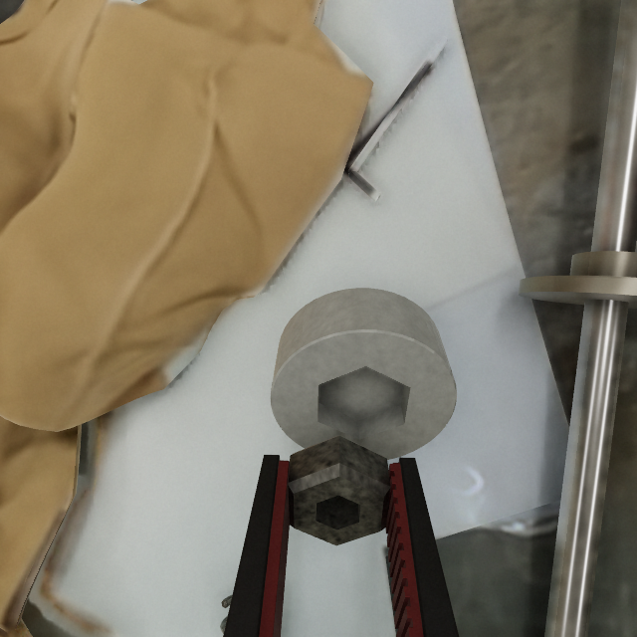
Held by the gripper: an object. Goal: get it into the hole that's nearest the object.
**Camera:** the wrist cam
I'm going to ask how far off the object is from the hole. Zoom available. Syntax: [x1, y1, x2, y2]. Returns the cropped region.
[270, 350, 510, 590]
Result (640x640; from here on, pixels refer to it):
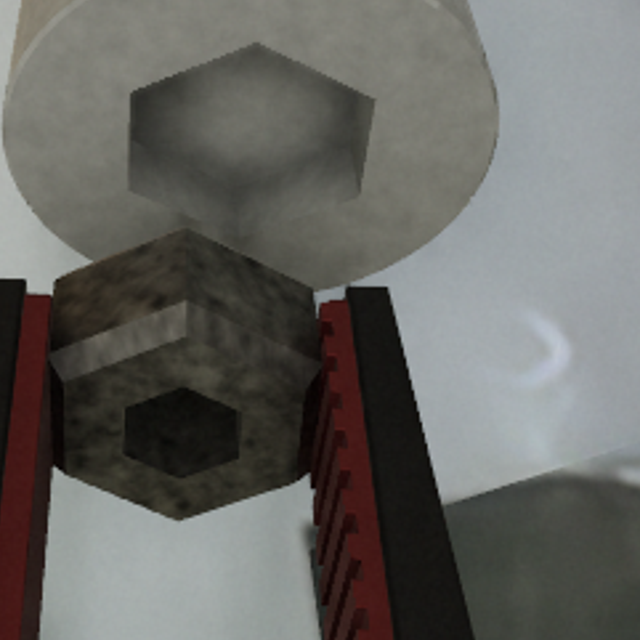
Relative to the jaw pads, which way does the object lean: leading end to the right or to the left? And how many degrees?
0 degrees
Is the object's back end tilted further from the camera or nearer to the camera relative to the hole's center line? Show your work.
Leading end at [181, 325]
10 mm back along its center line: [181, 392]
If it were straight, that would be at [181, 400]
The difference has a component of 6.6 px nearer to the camera
At about 5.11 px/mm, that's 6.6 / 5.11 = 1.3 mm
Its back end leans asin(1.3 / 10) = 7° that way, so its leading end points further from the camera
Answer: nearer
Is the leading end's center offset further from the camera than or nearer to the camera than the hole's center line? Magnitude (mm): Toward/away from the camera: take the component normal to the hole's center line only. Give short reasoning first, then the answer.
Leading end at [181, 325], hole at [247, 146]
Gap along the axis ≈ 19.4 mm
Pushed straight in, it lands at [180, 202]
Its miss has a component of 54.4 px further from the camera
Scale that way ≈ 5.21 px/mm
Offset = 54.4 / 5.21 = 10.4 mm
Answer: 10.4 mm further
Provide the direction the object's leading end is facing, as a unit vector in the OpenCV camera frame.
[0.03, -0.46, 0.89]
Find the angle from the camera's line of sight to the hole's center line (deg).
46
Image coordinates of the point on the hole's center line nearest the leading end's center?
[256, 268]
